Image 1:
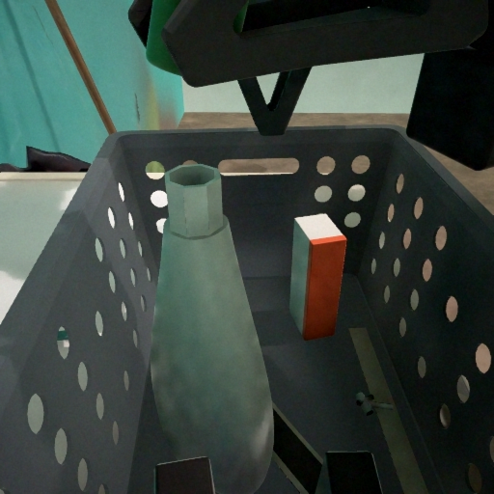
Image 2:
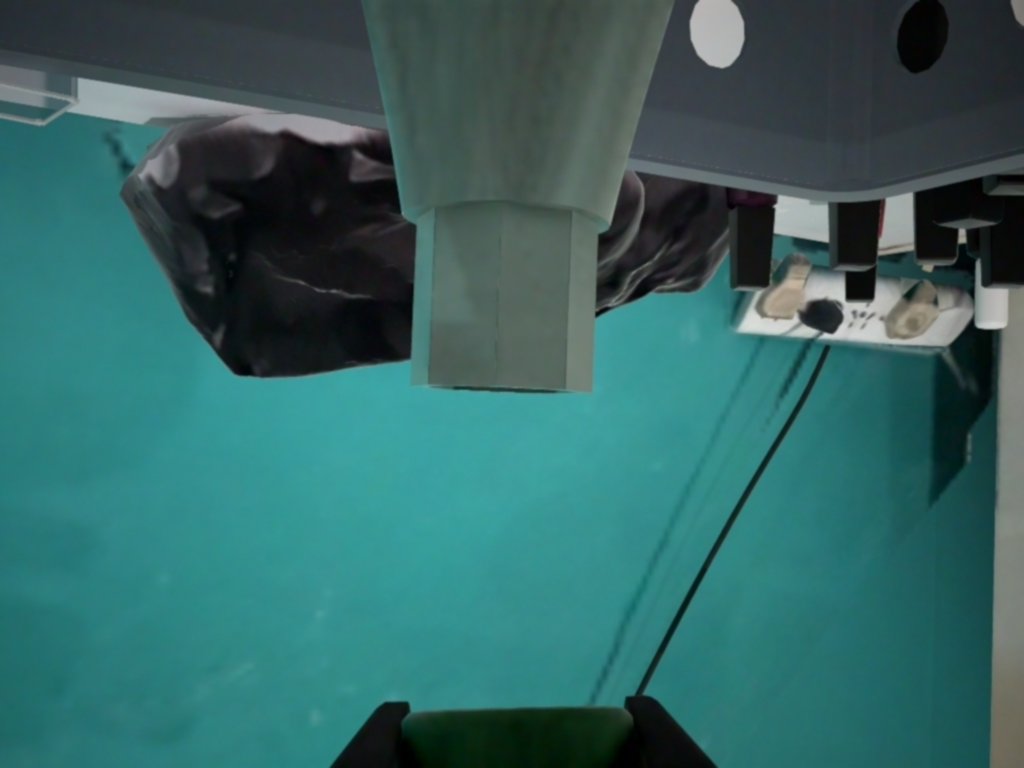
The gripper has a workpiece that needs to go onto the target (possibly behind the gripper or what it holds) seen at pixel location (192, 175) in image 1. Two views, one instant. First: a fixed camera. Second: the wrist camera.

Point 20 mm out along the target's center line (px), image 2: [492, 592]
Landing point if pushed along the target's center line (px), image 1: [196, 178]
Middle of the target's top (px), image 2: [500, 389]
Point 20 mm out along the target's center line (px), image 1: [187, 110]
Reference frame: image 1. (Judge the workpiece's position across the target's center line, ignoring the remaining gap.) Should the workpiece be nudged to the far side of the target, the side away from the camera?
Yes
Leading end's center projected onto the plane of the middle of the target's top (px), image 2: [528, 390]
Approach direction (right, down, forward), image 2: [0.04, -1.00, 0.04]
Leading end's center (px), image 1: [188, 71]
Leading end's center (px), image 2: [516, 708]
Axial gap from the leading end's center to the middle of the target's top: 31.2 mm
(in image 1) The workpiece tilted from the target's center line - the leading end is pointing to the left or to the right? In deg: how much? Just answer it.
15.3 deg left
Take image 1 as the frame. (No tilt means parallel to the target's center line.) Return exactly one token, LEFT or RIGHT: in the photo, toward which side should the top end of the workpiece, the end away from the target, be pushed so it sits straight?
LEFT
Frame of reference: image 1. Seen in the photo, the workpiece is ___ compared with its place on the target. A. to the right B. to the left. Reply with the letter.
A
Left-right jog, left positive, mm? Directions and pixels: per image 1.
1.1 mm
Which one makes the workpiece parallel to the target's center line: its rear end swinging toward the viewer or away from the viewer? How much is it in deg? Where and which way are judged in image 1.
2.6 deg toward
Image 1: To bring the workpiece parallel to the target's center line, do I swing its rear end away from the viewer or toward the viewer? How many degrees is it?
2.6 deg toward
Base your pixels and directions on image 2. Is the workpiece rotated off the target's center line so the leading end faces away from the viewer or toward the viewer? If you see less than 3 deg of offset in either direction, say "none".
Away
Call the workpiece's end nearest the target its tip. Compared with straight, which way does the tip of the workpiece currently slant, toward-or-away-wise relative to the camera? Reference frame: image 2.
Away from the camera
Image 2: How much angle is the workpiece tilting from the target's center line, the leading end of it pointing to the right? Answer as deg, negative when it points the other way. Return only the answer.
-3.4
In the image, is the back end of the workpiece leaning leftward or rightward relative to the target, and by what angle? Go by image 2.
Rightward, 3.4°
